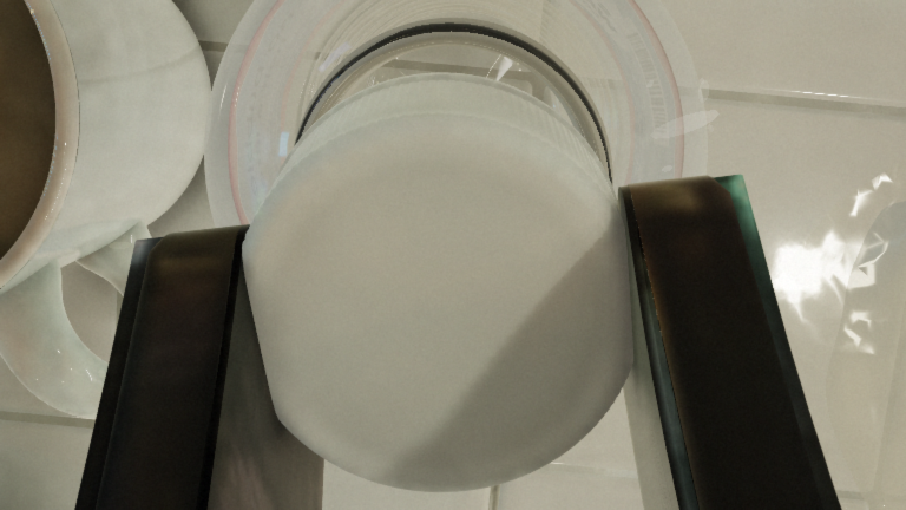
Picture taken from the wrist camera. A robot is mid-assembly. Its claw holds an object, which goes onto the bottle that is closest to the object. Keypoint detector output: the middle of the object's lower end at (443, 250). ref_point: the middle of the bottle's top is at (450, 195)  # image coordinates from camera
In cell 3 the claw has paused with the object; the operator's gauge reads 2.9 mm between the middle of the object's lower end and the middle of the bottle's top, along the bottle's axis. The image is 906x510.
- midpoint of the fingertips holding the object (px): (446, 296)
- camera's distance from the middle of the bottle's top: 7.2 cm
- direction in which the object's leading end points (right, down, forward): [0.02, -0.34, 0.94]
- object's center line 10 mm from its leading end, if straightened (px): (439, 275)
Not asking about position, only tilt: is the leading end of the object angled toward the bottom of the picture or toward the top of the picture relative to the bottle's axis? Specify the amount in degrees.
11° up
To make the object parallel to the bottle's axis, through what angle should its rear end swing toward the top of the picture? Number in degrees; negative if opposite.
+11
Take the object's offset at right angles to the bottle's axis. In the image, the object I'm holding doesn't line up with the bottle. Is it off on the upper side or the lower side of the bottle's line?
lower
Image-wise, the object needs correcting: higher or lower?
Higher
